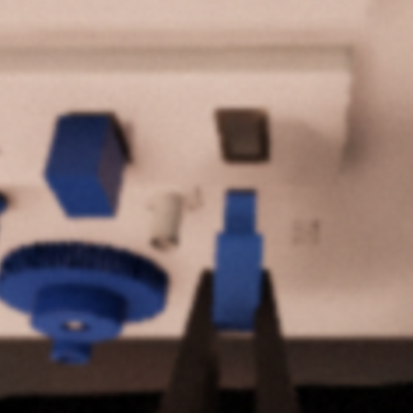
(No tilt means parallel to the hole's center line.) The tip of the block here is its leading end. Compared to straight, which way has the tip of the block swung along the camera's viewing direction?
Toward the camera
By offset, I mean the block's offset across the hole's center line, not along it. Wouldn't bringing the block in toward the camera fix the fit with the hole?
No
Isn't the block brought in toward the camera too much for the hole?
Yes
